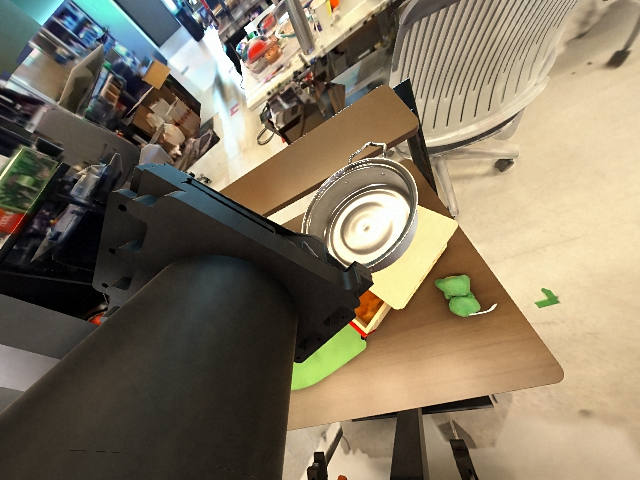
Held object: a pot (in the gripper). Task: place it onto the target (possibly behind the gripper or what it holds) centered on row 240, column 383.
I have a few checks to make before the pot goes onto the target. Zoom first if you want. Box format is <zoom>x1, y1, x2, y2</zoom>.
<zoom>250, 80, 610, 440</zoom>
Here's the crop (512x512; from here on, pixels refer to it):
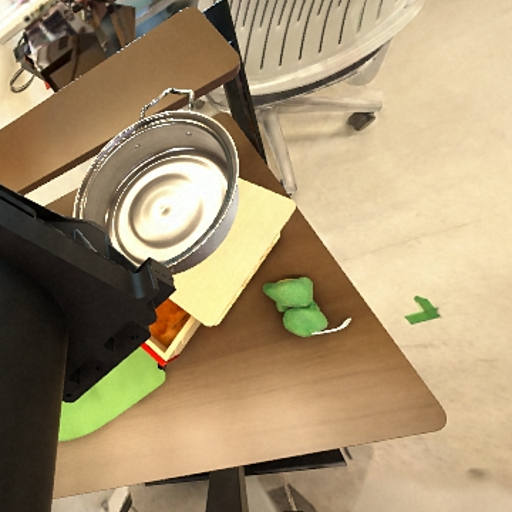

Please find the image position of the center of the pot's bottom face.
(163, 209)

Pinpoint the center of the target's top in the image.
(189, 228)

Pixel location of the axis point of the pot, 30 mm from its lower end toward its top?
(140, 187)

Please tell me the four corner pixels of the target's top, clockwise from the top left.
(172, 150), (300, 202), (211, 329), (102, 248)

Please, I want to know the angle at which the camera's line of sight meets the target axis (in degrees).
19.4°

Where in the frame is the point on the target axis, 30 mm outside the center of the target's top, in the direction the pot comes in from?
(185, 218)

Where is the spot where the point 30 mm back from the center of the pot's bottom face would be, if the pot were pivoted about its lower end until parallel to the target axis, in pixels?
(152, 189)

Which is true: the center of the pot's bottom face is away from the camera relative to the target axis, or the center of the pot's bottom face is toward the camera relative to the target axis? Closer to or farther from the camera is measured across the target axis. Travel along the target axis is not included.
toward

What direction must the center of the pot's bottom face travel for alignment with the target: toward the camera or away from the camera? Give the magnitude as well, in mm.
away, 31.1 mm

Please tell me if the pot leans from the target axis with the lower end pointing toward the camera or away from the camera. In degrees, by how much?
toward, 9.6°

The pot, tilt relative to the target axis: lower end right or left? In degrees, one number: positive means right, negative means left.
11.0
